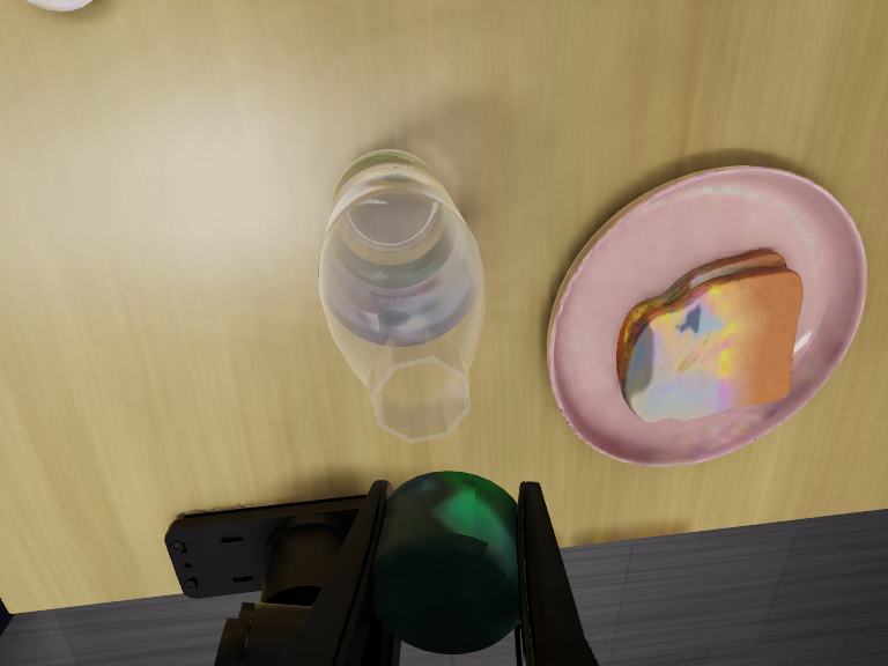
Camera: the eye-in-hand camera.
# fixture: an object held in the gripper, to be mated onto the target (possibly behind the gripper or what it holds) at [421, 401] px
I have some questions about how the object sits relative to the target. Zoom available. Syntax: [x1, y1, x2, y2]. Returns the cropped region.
[200, 220, 570, 590]
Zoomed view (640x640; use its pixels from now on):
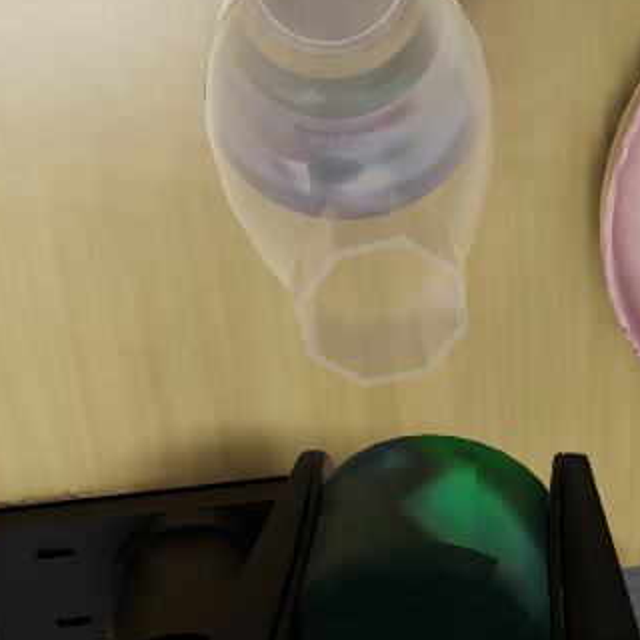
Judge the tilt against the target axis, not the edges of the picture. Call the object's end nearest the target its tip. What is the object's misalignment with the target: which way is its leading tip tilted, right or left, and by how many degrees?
Right, 11 degrees
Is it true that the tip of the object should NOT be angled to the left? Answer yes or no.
no
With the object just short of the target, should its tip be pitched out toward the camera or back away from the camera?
Out toward the camera
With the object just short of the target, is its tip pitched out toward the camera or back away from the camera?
Back away from the camera
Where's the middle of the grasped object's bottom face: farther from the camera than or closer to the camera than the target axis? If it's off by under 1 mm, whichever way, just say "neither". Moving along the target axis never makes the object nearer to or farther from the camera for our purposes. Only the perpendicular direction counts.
farther
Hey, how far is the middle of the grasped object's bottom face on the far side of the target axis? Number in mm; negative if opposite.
17.5
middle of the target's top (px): [382, 314]
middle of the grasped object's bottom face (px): [435, 539]
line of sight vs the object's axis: 43°
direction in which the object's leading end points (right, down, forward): [0.07, -0.39, 0.92]
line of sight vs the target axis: 33°
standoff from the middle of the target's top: 25.5 mm
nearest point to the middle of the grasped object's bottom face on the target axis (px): [401, 433]
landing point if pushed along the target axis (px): [412, 411]
